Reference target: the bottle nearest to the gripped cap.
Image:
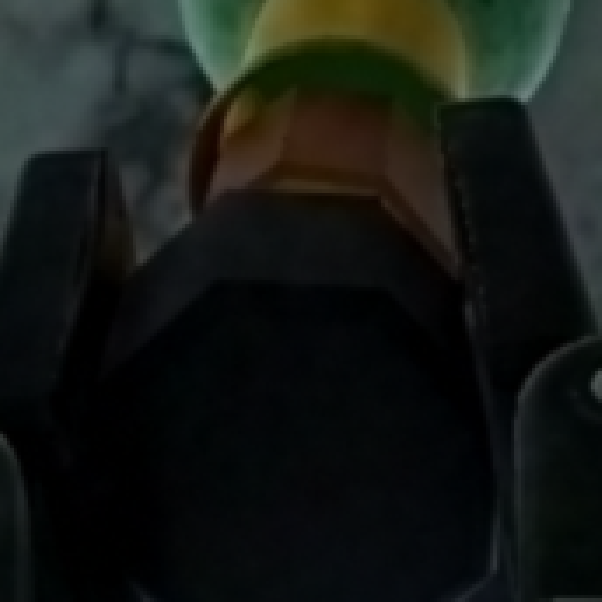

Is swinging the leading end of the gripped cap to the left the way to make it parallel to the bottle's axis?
no
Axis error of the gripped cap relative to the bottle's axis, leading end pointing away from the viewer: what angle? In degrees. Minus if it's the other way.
6
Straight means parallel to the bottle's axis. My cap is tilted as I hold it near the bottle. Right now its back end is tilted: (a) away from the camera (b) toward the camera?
b
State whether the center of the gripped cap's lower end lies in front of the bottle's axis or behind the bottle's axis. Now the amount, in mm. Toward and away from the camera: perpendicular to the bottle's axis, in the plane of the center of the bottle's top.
in front, 3.1 mm
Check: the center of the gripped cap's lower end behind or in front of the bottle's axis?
in front
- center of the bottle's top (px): [320, 285]
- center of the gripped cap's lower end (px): [296, 352]
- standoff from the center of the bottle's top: 17.8 mm
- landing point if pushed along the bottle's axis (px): [314, 247]
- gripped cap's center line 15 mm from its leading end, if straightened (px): [276, 461]
